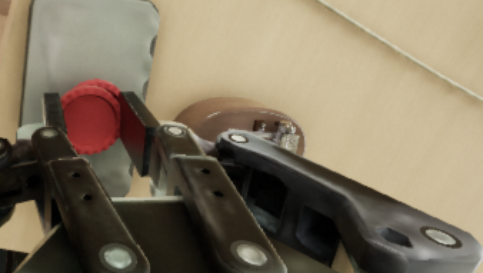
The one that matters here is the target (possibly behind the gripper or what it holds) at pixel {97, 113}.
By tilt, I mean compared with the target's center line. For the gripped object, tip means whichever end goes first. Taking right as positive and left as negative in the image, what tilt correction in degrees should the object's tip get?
-5°
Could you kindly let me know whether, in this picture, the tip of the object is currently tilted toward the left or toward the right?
The tip is tilted toward the right.
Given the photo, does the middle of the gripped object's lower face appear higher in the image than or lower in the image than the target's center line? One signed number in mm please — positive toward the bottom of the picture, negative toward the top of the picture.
-0.3
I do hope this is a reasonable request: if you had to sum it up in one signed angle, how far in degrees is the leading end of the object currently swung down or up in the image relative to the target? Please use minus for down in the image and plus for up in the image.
-5°
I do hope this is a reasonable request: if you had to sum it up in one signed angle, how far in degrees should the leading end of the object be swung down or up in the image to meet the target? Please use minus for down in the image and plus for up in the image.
+5°
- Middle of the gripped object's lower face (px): (86, 118)
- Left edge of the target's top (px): (64, 115)
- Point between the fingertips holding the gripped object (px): (87, 109)
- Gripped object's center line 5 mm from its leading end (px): (88, 121)
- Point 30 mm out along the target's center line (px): (117, 140)
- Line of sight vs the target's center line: 27°
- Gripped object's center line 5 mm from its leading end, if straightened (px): (89, 122)
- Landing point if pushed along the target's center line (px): (83, 113)
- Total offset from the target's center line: 6.7 mm
